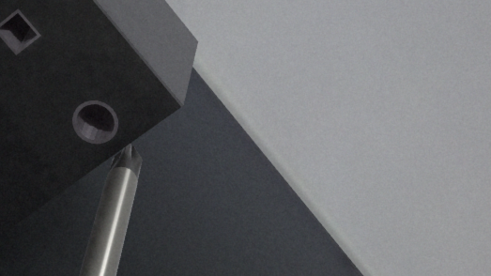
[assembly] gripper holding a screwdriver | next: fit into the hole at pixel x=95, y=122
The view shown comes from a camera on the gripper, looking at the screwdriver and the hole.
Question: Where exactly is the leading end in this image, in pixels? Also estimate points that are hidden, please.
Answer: [130, 146]
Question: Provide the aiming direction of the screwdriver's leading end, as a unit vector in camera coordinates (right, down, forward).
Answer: [0.09, -0.54, 0.84]
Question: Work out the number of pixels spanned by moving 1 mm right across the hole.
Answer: 5.3
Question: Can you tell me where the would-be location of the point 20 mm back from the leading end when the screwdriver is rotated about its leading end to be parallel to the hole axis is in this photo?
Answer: [115, 197]
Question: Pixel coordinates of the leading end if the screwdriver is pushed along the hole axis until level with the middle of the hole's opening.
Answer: [137, 122]
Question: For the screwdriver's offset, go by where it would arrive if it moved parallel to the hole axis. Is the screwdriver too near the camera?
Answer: Yes
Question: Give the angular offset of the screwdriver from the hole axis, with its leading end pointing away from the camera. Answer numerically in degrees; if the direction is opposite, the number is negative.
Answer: -1
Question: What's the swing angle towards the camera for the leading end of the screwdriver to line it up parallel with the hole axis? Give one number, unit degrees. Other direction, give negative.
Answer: -1
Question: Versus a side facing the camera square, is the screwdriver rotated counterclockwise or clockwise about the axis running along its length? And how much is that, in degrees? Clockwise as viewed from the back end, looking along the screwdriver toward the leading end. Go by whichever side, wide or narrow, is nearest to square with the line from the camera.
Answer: 29° clockwise
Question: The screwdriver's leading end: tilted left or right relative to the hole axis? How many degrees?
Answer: 1° left
